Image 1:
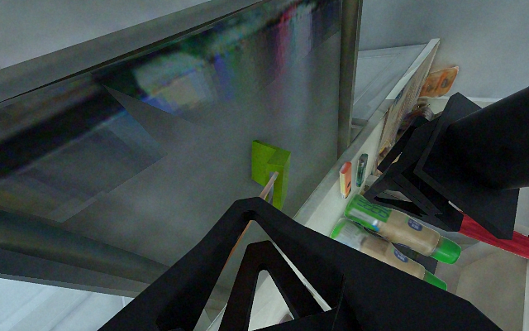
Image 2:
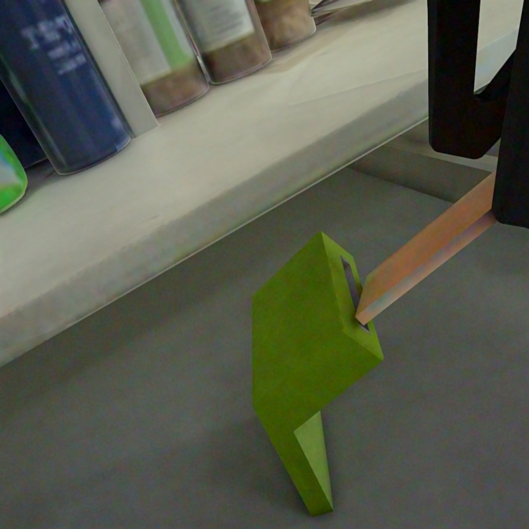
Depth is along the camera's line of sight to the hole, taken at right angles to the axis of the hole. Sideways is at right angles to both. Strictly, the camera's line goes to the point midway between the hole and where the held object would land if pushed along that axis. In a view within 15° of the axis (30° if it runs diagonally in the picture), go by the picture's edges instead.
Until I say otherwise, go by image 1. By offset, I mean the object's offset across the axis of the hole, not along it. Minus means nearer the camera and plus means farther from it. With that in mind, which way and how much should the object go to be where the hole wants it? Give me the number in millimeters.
+5 mm
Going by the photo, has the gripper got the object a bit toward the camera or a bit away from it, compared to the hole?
A bit toward the camera, 5 mm.
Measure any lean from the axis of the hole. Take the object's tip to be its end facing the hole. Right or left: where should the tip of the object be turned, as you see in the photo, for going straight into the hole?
left
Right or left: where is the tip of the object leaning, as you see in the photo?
right
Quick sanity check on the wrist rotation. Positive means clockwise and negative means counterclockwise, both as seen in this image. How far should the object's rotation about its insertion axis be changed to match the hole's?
-21°
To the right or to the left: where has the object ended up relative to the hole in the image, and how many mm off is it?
To the left, 3 mm
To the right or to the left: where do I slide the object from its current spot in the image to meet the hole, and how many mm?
To the right, 3 mm
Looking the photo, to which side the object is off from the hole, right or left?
Left
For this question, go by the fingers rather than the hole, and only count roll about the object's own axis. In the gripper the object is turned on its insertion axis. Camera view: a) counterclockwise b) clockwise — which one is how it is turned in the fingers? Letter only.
b
